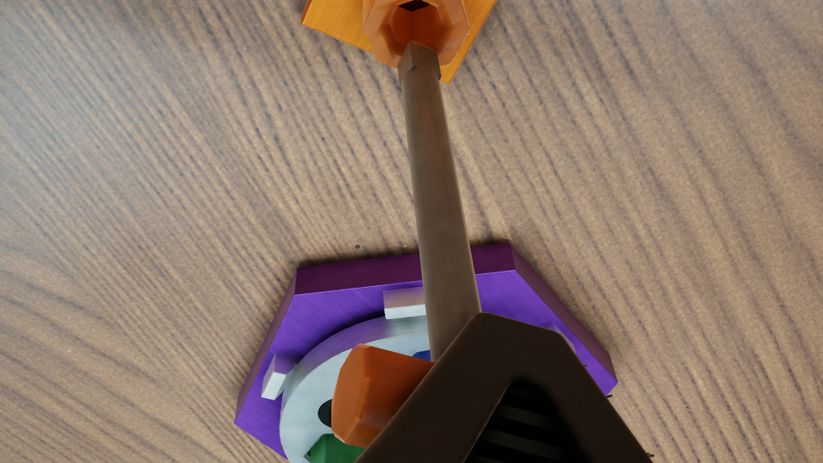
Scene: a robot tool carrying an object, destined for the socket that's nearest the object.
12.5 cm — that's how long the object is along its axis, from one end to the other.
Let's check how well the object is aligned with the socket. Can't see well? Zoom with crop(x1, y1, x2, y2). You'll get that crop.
crop(340, 0, 500, 160)
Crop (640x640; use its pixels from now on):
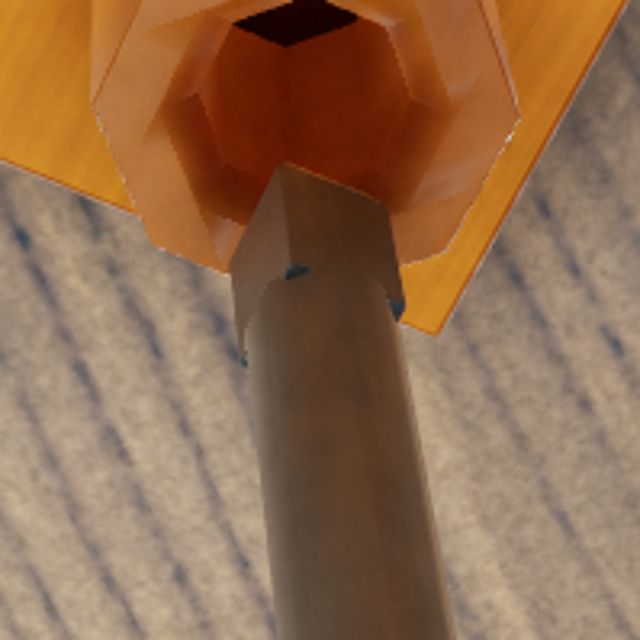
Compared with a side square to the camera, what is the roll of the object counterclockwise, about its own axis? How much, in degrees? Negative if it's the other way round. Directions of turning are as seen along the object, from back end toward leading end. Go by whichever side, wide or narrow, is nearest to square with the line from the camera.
-32
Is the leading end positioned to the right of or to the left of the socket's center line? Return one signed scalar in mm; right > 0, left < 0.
-0.7
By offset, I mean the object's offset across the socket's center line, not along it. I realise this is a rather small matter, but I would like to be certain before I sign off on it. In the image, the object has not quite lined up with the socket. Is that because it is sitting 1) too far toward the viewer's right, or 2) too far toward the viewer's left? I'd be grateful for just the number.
2
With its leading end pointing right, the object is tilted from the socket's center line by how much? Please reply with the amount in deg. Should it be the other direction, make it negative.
-1
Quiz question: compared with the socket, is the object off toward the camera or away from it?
Away from it
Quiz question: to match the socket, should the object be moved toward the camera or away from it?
Toward it
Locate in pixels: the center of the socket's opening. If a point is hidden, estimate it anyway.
[306, 113]
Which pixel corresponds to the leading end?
[305, 215]
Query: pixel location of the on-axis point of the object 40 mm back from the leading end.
[354, 549]
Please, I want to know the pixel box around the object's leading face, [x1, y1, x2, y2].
[235, 150, 376, 277]
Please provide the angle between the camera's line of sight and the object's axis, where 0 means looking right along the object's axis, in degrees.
28°
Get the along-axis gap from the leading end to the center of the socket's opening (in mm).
3.2 mm
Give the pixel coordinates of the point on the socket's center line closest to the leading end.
[309, 134]
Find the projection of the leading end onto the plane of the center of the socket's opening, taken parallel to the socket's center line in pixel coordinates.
[303, 192]
